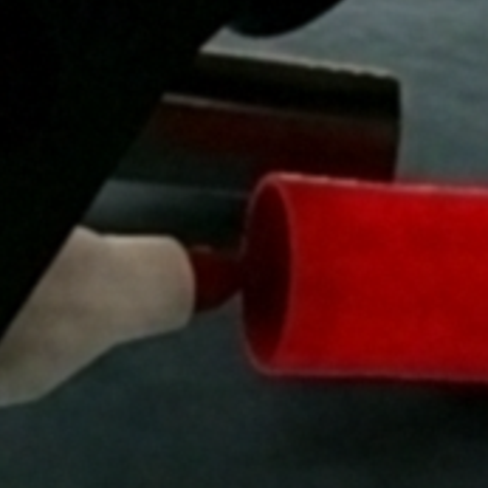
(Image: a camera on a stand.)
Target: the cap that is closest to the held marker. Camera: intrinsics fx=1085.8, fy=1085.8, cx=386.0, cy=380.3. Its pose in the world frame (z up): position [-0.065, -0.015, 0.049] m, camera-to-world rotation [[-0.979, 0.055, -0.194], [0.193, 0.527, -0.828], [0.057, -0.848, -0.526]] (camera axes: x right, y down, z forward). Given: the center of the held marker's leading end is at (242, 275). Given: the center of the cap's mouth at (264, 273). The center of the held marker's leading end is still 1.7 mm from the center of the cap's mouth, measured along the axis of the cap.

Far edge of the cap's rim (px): (242, 272)
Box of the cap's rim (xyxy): [242, 184, 291, 361]
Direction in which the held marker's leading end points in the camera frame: [0.75, -0.15, 0.64]
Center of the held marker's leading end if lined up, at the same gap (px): (242, 272)
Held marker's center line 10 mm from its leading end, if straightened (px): (102, 268)
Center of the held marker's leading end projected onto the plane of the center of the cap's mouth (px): (264, 277)
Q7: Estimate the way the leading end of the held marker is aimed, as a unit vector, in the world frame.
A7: [-0.87, -0.47, -0.17]
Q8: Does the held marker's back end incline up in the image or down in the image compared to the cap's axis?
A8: Down
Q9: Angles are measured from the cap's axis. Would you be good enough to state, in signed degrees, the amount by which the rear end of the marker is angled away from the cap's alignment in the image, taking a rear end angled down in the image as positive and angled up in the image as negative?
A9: +8°
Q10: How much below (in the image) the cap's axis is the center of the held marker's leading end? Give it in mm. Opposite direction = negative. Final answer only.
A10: +0.3
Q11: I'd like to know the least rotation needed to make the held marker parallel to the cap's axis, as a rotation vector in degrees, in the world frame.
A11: [3, 1, -20]
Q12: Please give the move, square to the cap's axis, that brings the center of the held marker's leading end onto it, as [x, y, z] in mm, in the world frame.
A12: [0.0, -0.2, 0.2]
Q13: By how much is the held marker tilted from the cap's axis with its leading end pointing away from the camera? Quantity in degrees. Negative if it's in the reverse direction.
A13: +19
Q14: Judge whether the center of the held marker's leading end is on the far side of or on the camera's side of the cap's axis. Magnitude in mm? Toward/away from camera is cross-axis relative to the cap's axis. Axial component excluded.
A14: 0.1 mm to the camera's side
